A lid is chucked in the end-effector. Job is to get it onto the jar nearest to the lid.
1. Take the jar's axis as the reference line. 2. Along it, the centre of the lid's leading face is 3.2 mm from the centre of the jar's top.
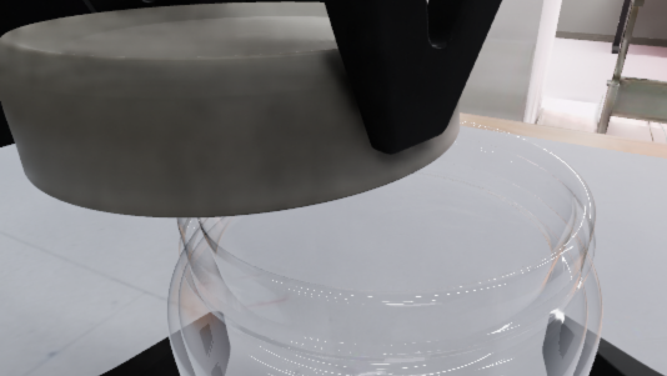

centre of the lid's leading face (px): (264, 119)
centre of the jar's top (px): (389, 170)
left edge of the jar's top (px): (178, 180)
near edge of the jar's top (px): (438, 302)
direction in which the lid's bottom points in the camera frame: [0.00, 0.87, 0.50]
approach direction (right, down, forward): [-0.02, 0.87, 0.50]
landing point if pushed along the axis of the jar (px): (266, 133)

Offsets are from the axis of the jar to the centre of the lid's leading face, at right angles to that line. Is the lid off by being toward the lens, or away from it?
Away from the lens, 22 mm.

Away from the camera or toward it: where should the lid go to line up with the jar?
Toward it

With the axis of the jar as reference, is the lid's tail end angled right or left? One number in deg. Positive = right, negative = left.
-1.3
